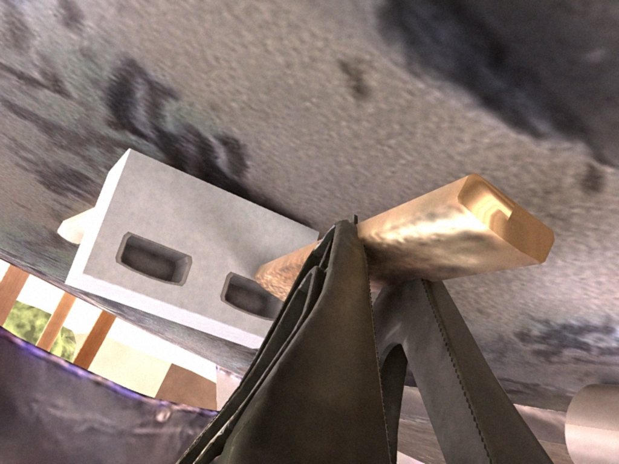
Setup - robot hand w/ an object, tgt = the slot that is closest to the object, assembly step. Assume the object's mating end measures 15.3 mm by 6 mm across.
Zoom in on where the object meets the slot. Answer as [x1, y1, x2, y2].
[160, 200, 350, 390]
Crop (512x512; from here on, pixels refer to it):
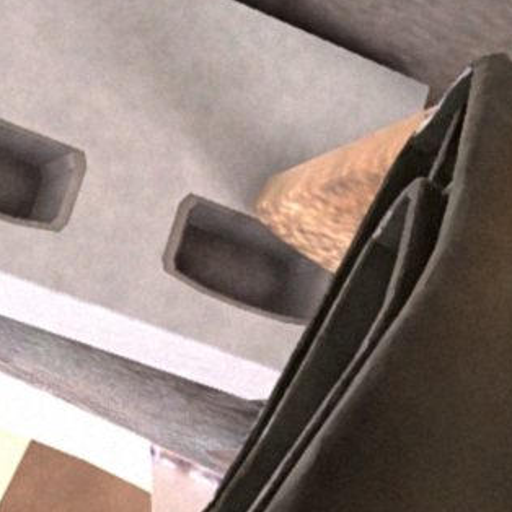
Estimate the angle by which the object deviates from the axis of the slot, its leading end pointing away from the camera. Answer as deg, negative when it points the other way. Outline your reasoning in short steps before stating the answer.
If it were straight, the object would be seen about 26° from end-on
It's seen about 18° from end-on
Its back end leans 26 - 18 = 8° toward the camera, so its leading end points away from the camera
So: 8
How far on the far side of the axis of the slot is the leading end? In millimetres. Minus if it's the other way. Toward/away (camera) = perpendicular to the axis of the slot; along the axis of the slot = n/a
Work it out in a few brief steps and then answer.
Leading end at (315, 230), slot at (253, 265)
Gap along the axis ≈ 1.6 mm
Pushed straight in, it lands at (309, 232)
Its miss has a component of 60.9 px away from the camera
Scale that way ≈ 8.17 px/mm
Offset = 60.9 / 8.17 = 7.5 mm
So: 7.5
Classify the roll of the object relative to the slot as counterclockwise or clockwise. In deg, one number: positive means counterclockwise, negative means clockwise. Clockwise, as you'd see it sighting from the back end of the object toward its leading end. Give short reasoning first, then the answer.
Across its leading end, its midline runs from (259, 193) to (370, 267)
Matched to the slot, that would run from (252, 208) to (376, 252)
So it's rolled about 14° clockwise
So: -14
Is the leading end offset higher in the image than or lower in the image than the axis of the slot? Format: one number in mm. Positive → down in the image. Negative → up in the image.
-2.3
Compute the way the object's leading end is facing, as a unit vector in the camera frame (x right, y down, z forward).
[-0.34, 0.16, 0.93]
